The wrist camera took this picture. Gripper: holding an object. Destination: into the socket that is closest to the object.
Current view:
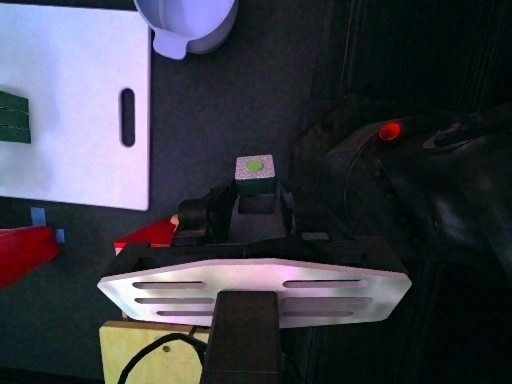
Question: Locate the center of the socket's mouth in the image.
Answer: [256, 200]

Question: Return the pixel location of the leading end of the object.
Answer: [256, 182]

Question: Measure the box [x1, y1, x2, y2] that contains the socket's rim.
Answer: [237, 188, 275, 214]

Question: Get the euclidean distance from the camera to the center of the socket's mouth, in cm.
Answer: 21.5 cm

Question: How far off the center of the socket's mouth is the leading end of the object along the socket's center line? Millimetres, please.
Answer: 30 mm

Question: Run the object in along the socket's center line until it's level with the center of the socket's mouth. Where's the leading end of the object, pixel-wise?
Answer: [257, 202]

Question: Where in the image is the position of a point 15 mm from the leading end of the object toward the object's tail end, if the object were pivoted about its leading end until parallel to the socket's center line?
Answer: [256, 171]

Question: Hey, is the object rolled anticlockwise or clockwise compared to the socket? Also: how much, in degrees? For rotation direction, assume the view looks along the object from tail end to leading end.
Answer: Anticlockwise, 3°

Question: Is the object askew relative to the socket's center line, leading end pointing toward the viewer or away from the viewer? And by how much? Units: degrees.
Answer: 0°

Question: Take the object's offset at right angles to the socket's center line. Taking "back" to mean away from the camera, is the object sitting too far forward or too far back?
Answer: too far forward

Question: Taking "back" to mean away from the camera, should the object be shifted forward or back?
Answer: back

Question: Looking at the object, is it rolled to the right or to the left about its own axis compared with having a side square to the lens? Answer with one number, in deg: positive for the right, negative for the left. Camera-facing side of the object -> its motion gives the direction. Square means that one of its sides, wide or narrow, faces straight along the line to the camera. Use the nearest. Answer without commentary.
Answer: -3
